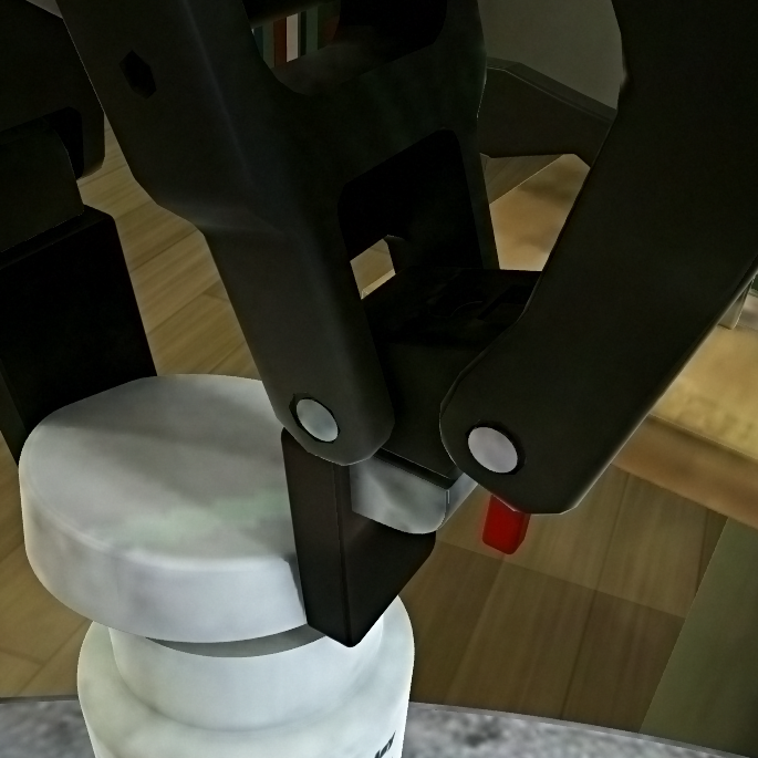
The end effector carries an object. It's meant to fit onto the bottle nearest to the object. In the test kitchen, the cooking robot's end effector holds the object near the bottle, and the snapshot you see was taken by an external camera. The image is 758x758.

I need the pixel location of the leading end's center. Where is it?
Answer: (217, 527)

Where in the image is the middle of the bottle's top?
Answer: (250, 547)

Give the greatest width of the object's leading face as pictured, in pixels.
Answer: 355

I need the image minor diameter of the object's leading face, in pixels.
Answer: 205

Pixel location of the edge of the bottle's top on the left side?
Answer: (94, 561)

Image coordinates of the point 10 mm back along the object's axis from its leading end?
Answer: (220, 471)

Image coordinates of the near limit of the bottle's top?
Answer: (259, 656)

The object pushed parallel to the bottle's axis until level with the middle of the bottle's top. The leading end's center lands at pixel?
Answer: (218, 547)

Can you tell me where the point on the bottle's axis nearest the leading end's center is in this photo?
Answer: (249, 528)

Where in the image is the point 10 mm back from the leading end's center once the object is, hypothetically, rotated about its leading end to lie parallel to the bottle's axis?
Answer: (212, 475)

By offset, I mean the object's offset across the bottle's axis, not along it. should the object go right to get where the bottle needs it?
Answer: yes

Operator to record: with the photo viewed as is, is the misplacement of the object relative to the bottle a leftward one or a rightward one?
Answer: Leftward

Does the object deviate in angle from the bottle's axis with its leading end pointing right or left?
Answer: left

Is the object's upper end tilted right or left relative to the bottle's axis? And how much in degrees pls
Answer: 6° right

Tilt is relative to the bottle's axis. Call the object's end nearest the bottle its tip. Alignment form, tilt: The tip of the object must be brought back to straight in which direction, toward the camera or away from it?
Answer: The tip must be brought back 5° away from the camera.

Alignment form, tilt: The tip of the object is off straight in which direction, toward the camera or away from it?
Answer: The tip is off straight by 5° toward the camera.
